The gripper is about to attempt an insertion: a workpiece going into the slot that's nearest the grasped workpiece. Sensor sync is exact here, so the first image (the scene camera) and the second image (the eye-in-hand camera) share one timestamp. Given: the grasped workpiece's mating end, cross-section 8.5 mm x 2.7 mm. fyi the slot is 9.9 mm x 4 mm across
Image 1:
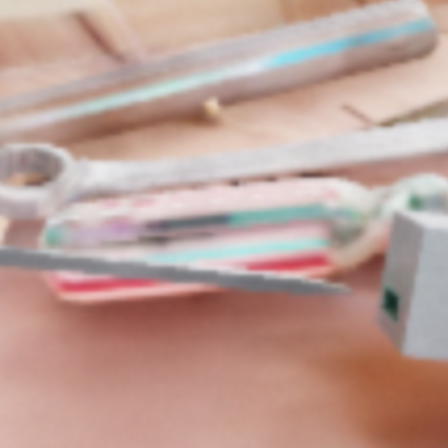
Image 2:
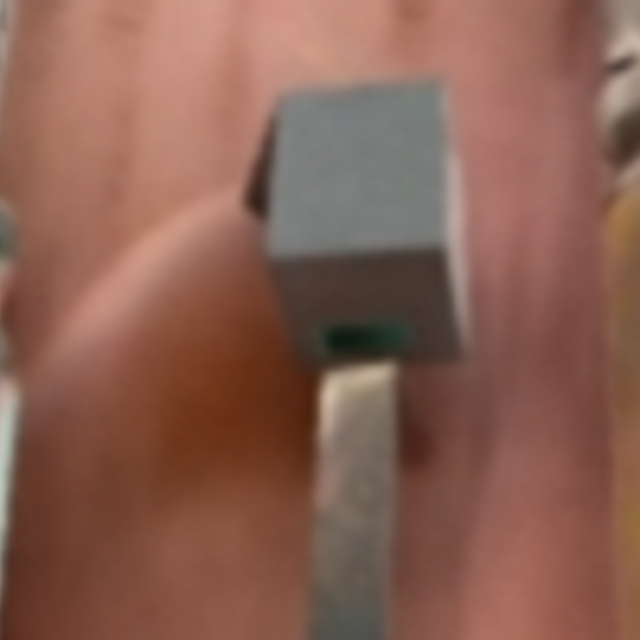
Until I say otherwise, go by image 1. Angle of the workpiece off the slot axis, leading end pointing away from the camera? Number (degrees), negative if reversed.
0
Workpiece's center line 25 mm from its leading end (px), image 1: (201, 275)
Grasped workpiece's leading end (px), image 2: (360, 368)
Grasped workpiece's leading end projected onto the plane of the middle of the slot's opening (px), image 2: (361, 329)
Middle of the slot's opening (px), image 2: (363, 337)
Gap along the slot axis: 7.6 mm
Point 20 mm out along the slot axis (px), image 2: (358, 446)
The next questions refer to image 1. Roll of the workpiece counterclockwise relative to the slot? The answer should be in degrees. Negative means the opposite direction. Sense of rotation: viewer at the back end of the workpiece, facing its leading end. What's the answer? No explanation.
7
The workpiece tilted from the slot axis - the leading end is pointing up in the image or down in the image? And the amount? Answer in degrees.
1 degree up
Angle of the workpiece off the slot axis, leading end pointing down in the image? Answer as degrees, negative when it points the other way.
-1
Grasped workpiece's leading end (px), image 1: (348, 289)
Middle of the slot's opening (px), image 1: (390, 303)
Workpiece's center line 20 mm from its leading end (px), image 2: (355, 484)
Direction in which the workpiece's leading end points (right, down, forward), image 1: [1.00, 0.10, 0.00]
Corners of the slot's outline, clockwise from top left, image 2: (320, 329), (401, 323), (405, 346), (325, 352)
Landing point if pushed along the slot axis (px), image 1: (392, 294)
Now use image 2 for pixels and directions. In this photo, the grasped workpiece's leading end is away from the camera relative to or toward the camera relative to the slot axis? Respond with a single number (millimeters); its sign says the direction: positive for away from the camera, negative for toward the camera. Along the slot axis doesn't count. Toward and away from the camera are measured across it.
-1.5
